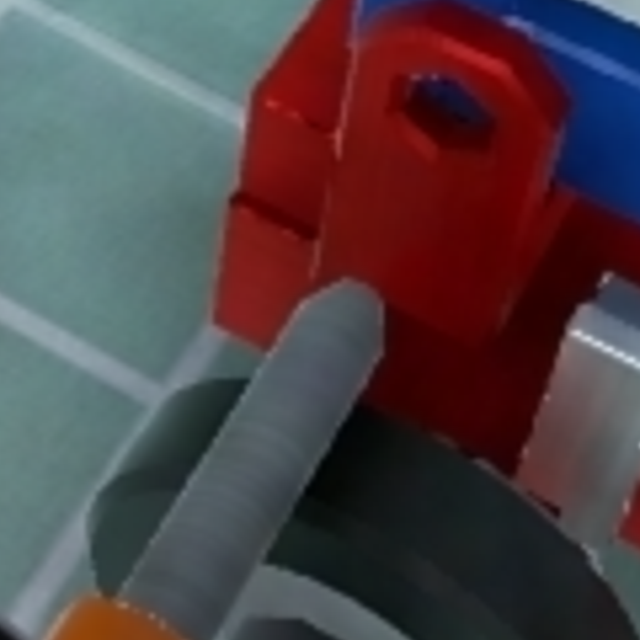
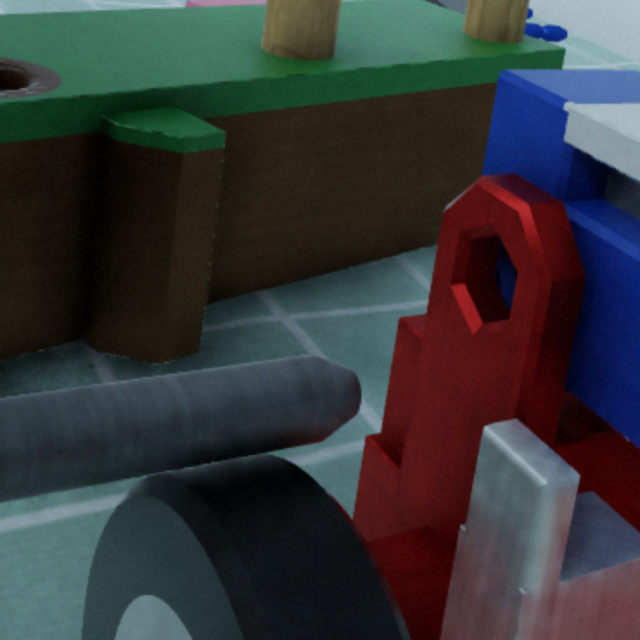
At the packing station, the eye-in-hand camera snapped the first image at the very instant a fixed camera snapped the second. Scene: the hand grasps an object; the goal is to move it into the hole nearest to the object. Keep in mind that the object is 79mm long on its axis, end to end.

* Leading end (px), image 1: (360, 296)
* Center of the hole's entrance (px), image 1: (443, 121)
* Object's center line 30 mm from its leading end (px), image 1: (191, 576)
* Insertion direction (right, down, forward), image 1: [0.48, -0.60, 0.64]
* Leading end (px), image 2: (351, 391)
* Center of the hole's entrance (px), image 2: (482, 279)
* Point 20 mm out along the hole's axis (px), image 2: (298, 301)
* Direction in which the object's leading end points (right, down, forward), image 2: [0.78, 0.01, 0.62]
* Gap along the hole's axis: 13.1 mm
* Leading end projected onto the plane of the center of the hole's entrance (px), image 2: (466, 371)
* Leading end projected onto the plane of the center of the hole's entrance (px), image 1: (426, 191)
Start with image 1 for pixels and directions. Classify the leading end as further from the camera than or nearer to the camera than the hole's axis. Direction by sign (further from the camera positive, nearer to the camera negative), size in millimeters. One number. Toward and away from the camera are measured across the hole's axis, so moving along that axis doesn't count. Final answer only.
10.0
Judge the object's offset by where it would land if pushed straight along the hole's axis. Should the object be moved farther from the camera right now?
No
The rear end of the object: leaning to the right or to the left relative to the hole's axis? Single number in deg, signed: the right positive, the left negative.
1
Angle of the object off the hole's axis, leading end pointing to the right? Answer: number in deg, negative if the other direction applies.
-1
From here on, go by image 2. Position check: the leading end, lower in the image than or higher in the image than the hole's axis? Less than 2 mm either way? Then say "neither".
Lower
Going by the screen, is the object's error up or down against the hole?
The error is down on the screen.
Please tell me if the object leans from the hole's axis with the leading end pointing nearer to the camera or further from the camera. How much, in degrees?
Further, 1°
